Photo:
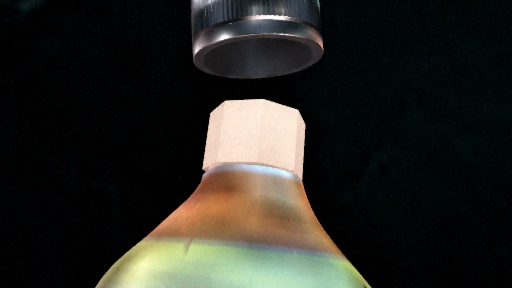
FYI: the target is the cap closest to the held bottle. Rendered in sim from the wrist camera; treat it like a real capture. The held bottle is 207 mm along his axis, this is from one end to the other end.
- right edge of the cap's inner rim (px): (313, 55)
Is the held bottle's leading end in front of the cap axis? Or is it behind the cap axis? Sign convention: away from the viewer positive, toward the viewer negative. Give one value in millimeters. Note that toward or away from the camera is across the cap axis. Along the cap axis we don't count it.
10.8
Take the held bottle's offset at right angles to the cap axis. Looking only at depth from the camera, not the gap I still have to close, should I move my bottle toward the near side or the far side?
Toward the near side.
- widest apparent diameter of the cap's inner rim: 111 px
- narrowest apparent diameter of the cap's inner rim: 37 px
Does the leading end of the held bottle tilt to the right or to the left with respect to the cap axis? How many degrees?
right, 8.7°
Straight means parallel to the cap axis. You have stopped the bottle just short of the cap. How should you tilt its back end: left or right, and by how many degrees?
Right, 8.7°
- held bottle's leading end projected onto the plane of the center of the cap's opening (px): (255, 72)
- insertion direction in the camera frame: [-0.06, -0.99, 0.11]
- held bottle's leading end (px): (258, 118)
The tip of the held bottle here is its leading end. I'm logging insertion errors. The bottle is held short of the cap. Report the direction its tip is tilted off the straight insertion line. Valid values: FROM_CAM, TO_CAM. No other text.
FROM_CAM
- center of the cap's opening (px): (258, 59)
